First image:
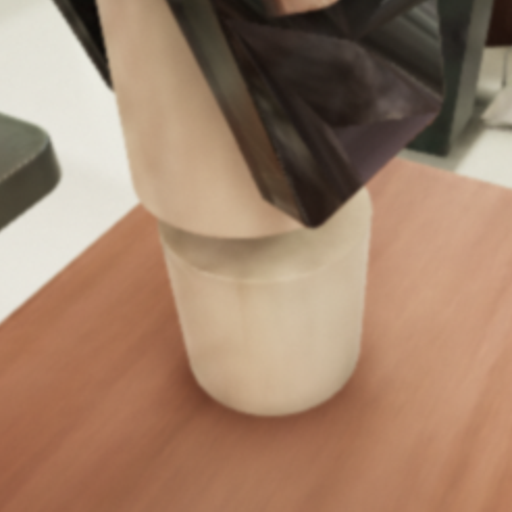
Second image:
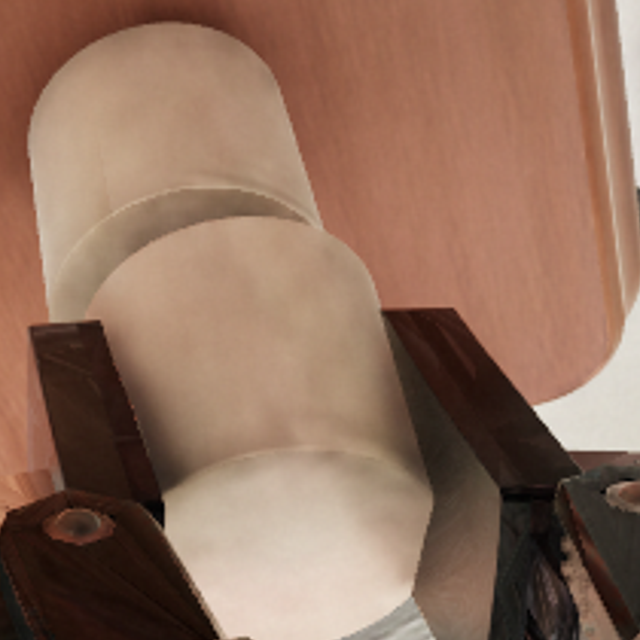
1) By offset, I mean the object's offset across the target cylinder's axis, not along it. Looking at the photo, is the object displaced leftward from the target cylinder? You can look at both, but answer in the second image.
No
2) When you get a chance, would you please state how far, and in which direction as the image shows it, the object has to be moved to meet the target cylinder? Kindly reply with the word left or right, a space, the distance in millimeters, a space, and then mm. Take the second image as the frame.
left 2.8 mm
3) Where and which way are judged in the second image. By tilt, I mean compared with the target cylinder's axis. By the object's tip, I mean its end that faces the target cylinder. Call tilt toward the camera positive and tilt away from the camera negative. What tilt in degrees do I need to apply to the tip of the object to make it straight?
-3.5°
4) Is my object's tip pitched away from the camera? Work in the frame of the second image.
No.
